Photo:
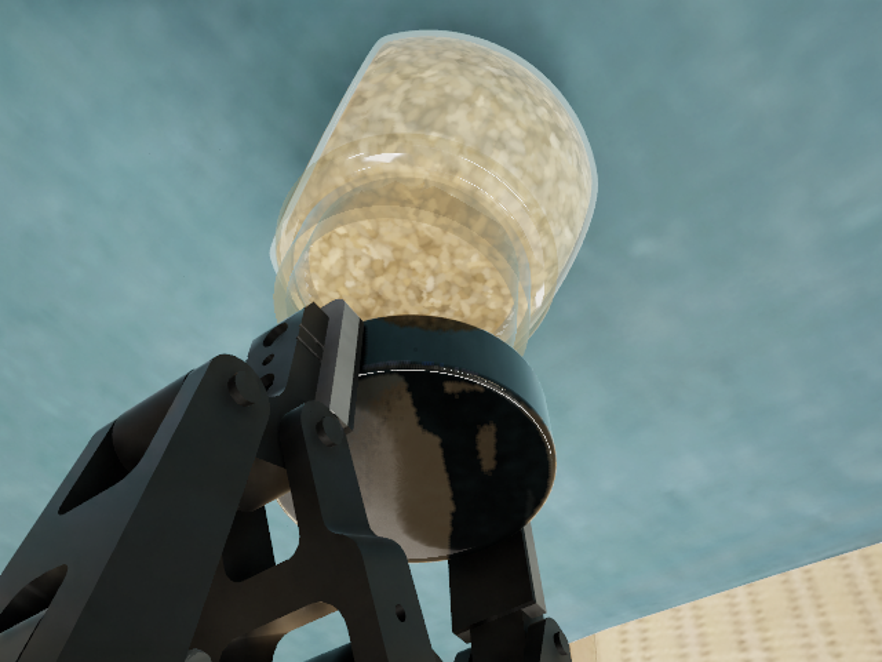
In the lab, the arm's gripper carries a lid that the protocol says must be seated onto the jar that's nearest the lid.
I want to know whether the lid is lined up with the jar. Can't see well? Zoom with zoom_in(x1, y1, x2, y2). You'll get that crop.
zoom_in(110, 90, 620, 600)
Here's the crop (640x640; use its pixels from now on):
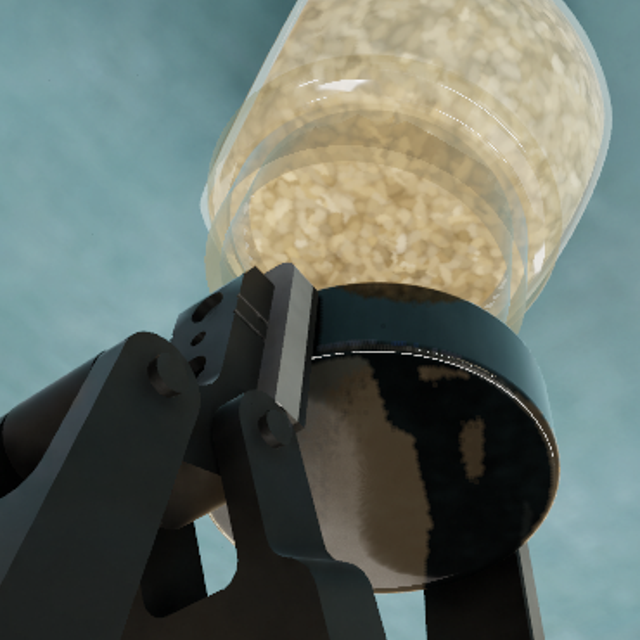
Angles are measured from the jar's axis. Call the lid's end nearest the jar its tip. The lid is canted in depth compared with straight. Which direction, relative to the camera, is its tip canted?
Away from the camera
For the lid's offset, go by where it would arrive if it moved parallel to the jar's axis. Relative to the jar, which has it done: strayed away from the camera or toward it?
away
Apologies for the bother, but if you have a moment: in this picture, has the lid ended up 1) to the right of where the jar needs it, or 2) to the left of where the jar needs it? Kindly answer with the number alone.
1
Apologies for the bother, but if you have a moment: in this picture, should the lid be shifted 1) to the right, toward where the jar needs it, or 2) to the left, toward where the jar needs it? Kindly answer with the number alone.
2
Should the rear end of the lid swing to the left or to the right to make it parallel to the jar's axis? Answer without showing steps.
Left
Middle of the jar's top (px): (363, 292)
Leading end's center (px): (380, 415)
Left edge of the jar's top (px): (203, 253)
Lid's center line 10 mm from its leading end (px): (379, 452)
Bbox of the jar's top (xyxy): [206, 148, 524, 408]
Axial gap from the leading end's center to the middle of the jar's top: 7 mm
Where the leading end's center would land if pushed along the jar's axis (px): (386, 389)
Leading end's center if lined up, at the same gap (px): (356, 316)
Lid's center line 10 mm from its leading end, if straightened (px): (372, 452)
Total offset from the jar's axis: 25 mm
